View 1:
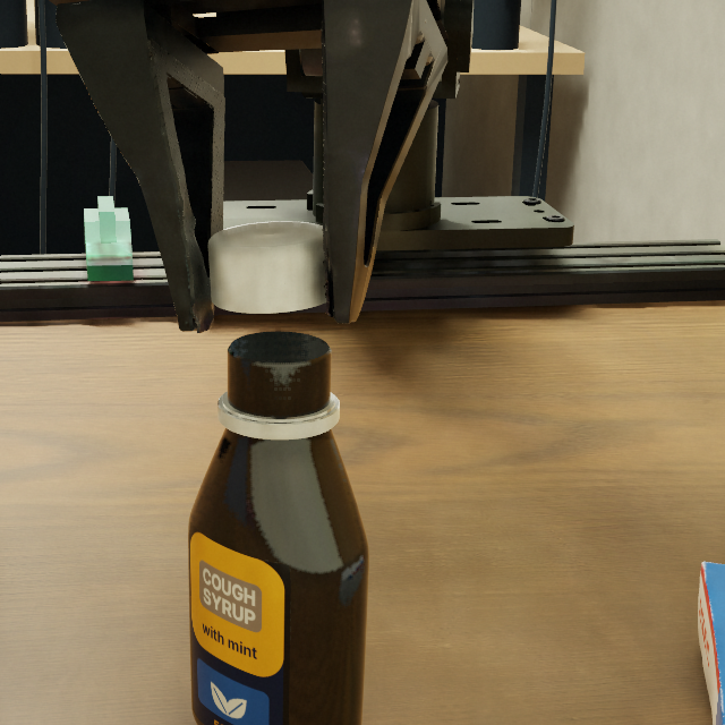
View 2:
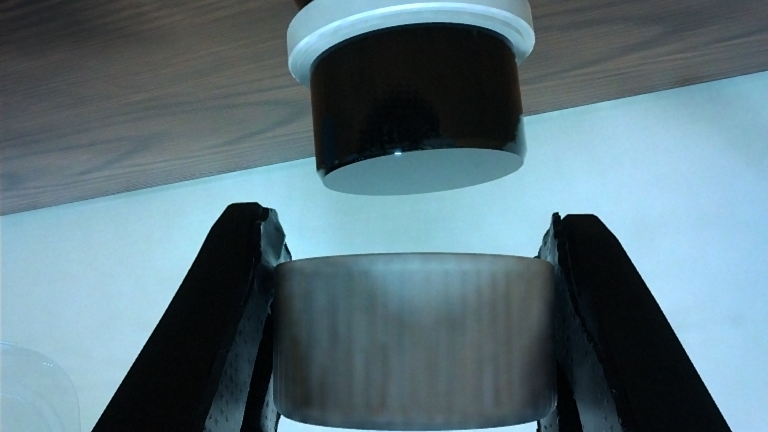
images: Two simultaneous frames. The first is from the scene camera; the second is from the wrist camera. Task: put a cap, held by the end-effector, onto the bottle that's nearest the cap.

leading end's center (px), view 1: (274, 296)
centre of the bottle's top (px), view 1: (279, 346)
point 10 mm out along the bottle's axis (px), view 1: (280, 307)
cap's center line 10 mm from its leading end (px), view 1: (271, 256)
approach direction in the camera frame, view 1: [-0.03, 0.94, 0.33]
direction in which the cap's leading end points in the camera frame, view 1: [0.05, 0.95, 0.31]
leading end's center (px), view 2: (412, 267)
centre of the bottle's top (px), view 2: (422, 175)
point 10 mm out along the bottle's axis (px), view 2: (430, 258)
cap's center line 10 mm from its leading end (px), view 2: (413, 359)
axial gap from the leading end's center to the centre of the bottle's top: 11 mm
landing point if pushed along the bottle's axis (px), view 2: (403, 168)
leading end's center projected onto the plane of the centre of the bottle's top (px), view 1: (273, 340)
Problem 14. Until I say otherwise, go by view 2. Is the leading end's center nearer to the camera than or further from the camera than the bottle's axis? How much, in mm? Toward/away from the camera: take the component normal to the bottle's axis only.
4 mm nearer
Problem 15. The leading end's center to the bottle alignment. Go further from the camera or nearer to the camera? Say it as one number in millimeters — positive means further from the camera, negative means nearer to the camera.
4
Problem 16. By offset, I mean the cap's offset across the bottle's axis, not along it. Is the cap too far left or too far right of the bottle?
left
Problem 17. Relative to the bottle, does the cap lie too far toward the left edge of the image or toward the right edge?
It lies too far toward the left edge.
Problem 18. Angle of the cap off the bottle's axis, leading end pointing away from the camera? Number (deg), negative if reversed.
1
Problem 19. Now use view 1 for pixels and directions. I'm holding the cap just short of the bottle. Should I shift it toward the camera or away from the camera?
I should shift it toward the camera.
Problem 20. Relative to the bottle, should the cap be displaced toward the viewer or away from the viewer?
Toward the viewer
